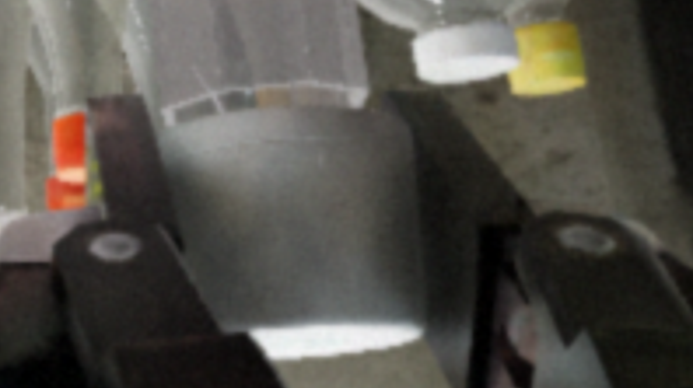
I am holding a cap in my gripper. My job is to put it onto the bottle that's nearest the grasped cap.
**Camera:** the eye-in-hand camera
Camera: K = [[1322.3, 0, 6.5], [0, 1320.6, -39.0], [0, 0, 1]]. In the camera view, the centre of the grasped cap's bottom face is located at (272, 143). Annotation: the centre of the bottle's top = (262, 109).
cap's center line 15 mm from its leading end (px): (286, 268)
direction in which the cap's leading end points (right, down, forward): [-0.03, -0.92, 0.39]
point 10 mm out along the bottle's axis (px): (273, 187)
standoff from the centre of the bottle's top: 0.0057 m
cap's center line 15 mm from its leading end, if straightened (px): (288, 269)
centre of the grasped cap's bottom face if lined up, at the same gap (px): (268, 153)
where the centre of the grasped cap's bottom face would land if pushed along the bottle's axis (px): (266, 97)
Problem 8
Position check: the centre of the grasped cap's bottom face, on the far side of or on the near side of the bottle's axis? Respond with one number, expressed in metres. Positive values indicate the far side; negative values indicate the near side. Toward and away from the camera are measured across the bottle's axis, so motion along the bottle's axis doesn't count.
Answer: -0.0062
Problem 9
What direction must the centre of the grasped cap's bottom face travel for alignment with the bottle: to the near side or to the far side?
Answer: far side
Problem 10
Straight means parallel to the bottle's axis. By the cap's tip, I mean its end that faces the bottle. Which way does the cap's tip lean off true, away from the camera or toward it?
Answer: Away
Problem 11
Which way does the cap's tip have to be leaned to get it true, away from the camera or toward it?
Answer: Toward
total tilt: 4°
